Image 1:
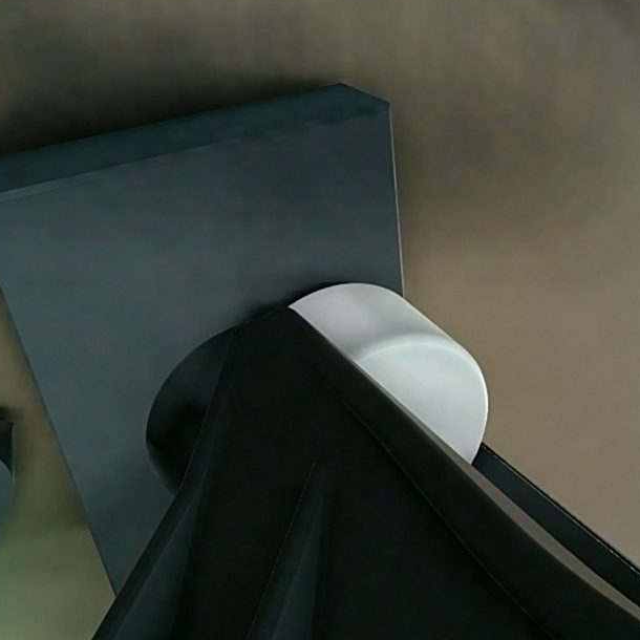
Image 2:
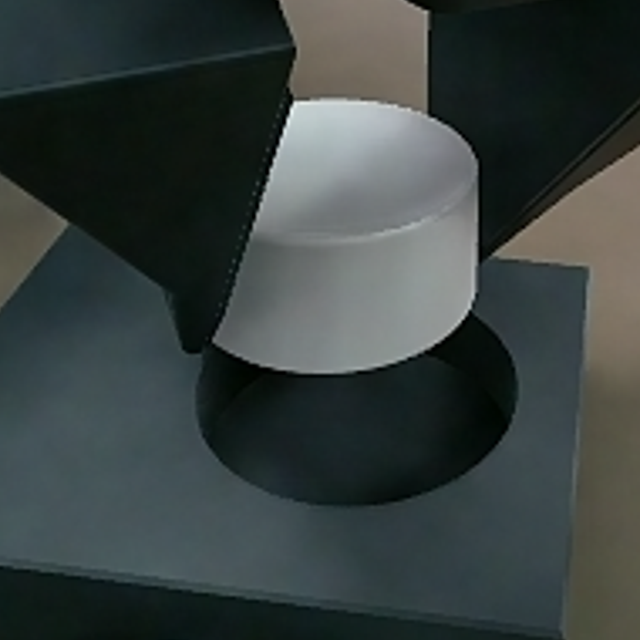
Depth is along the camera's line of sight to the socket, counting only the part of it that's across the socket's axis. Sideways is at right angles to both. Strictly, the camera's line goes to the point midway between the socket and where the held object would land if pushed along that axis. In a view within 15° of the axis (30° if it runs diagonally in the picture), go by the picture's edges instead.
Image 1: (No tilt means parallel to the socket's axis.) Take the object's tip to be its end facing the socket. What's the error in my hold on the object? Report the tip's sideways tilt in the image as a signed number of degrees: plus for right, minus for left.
-3°
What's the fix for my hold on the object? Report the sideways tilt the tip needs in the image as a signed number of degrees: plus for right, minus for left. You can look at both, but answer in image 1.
3°
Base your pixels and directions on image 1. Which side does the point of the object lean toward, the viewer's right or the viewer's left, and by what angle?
The viewer's left, 3°
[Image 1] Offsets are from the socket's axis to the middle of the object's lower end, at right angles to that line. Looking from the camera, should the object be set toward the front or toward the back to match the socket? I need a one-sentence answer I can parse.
It should be set toward the back.
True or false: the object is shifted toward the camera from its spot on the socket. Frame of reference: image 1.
True
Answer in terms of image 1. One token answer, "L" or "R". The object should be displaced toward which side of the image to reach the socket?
L
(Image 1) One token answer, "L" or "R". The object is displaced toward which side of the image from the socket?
R
